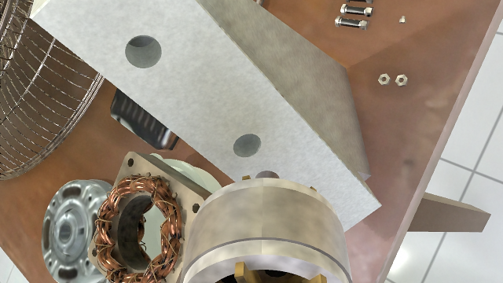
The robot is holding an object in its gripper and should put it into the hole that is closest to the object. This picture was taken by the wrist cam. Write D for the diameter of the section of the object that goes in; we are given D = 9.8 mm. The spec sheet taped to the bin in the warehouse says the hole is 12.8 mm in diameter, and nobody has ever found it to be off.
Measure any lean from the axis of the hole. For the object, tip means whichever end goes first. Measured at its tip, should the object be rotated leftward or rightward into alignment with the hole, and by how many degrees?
Leftward, 17°
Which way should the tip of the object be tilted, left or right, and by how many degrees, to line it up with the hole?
Left, 17 degrees
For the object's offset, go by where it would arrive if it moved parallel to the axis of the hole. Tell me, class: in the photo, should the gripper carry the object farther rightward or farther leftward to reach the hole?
It should carry it farther leftward.
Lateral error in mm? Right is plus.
1.5 mm
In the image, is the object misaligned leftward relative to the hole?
No
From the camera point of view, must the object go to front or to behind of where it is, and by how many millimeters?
To behind, 2.3 mm
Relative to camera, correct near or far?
Far
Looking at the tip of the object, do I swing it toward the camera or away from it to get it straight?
Toward
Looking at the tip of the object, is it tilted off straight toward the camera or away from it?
Away
